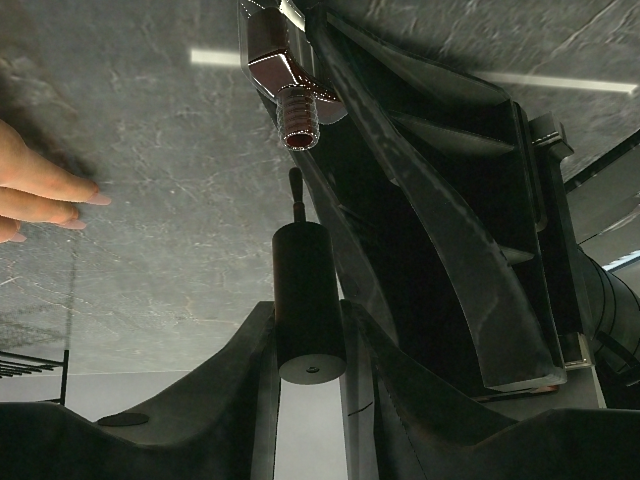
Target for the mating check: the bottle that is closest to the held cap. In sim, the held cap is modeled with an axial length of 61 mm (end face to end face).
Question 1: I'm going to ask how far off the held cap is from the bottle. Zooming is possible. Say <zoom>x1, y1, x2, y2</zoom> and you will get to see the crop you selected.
<zoom>200, 100, 370, 270</zoom>
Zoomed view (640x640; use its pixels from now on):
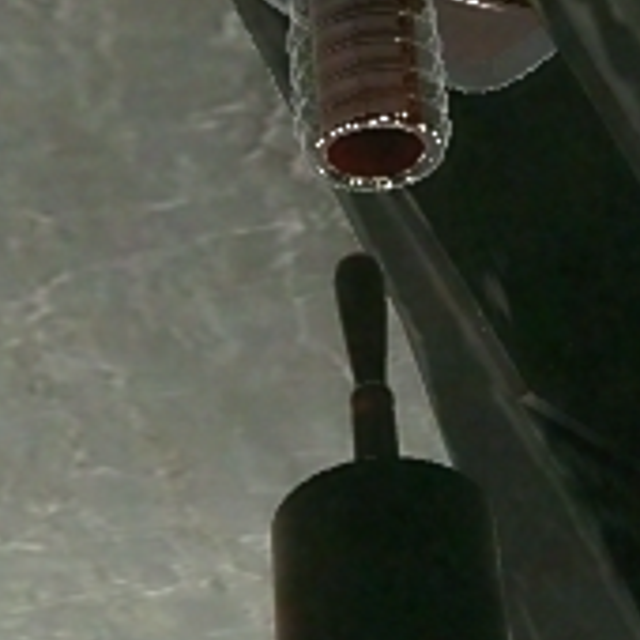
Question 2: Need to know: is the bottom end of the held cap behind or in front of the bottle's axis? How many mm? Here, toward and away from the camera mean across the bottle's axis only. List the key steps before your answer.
Leading end at (358, 266), bottle at (375, 153)
Gap along the axis ≈ 9.3 mm
Pushed straight in, it lands at (351, 156)
Its miss has a component of 1.3 px away from the viewer
Scale that way ≈ 6.85 px/mm
Offset = 1.3 / 6.85 = 0.2 mm
Answer: Behind, 0.2 mm
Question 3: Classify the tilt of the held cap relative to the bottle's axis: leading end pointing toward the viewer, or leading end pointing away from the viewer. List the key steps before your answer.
If it were straight, the held cap would be seen about 62° from end-on
It's seen about 45° from end-on
Its rear end leans 62 - 45 = 17° toward the viewer, so its leading end points away from the viewer
Answer: Away
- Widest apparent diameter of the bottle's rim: 97 px
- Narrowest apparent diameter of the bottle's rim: 50 px
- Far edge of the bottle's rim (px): (376, 178)
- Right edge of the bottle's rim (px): (424, 150)
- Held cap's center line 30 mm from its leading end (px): (385, 587)
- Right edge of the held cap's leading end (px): (384, 264)
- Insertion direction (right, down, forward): [-0.07, -0.93, 0.36]
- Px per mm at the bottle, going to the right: 13.2
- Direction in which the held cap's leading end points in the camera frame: [-0.09, -0.78, 0.62]
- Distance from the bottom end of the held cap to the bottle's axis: 1.9 mm
